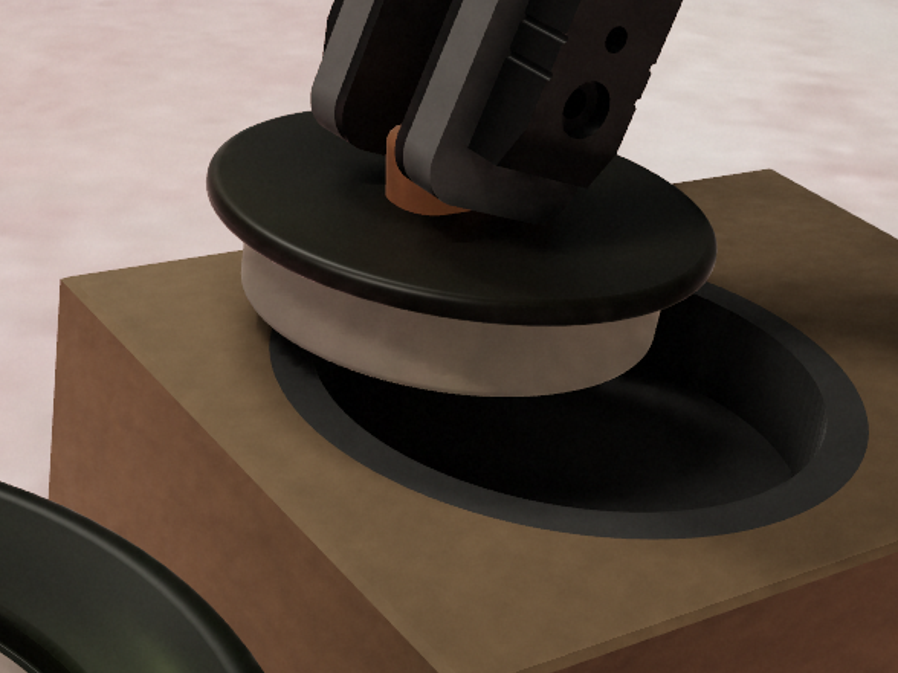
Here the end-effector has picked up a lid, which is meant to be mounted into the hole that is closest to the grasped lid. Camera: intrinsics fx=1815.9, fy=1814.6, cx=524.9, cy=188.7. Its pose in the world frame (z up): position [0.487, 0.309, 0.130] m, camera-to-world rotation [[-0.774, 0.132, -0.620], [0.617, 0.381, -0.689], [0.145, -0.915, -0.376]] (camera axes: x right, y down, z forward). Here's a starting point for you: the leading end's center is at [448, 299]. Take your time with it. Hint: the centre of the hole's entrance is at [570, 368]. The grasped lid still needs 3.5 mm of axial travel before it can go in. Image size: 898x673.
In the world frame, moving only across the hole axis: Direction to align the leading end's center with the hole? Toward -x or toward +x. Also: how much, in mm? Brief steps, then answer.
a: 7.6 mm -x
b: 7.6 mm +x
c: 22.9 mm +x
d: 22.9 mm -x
Move to the right ≈ 15.3 mm, along [-0.74, 0.67, 0.00]
Move away from the viewer ≈ -5.5 mm, along [-0.67, -0.74, 0.00]
x: 15.3 × -0.74 + -5.5 × -0.67 = -7.6 mm
Answer: a

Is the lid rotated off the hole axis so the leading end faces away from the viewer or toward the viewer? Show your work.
Leading end at [448, 299]
10 mm back along its center line: [461, 222]
If it were straight, that would be at [460, 222]
The difference has a component of 1.0 px away from the viewer
At about 3.45 px/mm, that's 1.0 / 3.45 = 0.3 mm
Its rear end leans asin(0.3 / 10) = 2° that way, so its leading end points toward the viewer
Answer: toward

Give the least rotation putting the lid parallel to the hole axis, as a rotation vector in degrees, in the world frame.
[-1, 2, 0]

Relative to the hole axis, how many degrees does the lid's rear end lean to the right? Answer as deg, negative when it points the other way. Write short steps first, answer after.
Leading end at [448, 299]
10 mm back along its center line: [461, 222]
If it were straight, that would be at [460, 222]
The difference has a component of 1.4 px to the right
At about 8.63 px/mm, that's 1.4 / 8.63 = 0.2 mm
Its rear end leans asin(0.2 / 10) = 1° that way, so its leading end points to the left
Answer: 1

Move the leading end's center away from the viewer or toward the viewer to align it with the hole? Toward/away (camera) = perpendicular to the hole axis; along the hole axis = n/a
toward

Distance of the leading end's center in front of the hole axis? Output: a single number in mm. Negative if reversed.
-5.5

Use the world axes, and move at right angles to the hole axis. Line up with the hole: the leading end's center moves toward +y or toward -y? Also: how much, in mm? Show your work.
Move to the right ≈ 15.3 mm, along [-0.74, 0.67, 0.00]
Move away from the viewer ≈ -5.5 mm, along [-0.67, -0.74, 0.00]
y: 15.3 × 0.67 + -5.5 × -0.74 = 14.3 mm
Answer: 14.3 mm +y

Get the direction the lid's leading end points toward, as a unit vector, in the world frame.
[0.03, 0.01, -1.00]
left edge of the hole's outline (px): [315, 327]
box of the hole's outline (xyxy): [311, 255, 827, 511]
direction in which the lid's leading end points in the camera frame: [-0.16, 0.92, 0.35]
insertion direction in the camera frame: [-0.15, 0.91, 0.38]
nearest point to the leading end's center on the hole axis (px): [575, 341]
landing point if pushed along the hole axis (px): [445, 325]
